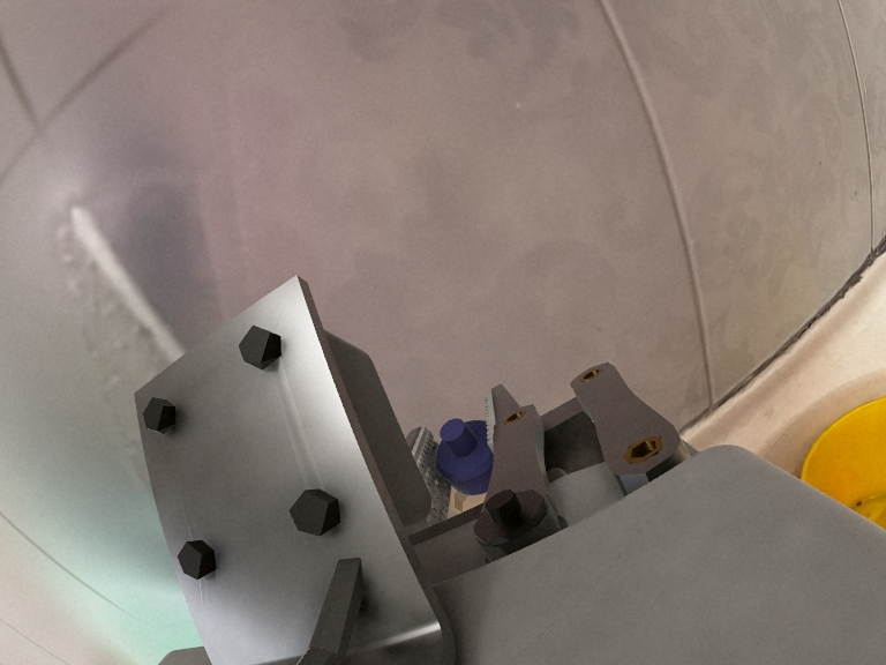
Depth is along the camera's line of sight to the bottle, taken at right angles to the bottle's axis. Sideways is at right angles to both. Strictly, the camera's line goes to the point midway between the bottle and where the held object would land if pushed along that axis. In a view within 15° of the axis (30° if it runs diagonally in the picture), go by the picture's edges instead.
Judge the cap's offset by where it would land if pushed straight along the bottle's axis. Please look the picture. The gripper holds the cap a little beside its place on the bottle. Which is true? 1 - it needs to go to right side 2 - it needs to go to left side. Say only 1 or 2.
2
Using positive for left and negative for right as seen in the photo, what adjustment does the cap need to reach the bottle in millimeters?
+8 mm
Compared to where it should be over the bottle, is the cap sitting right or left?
right
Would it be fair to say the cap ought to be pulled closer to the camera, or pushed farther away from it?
pulled
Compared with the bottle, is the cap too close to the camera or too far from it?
Too far
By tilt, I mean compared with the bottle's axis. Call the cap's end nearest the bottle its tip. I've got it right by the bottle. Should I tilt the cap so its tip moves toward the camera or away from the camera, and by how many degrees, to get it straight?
Tip toward the camera, 4°
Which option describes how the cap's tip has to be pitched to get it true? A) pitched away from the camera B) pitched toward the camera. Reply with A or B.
B
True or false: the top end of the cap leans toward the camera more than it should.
True
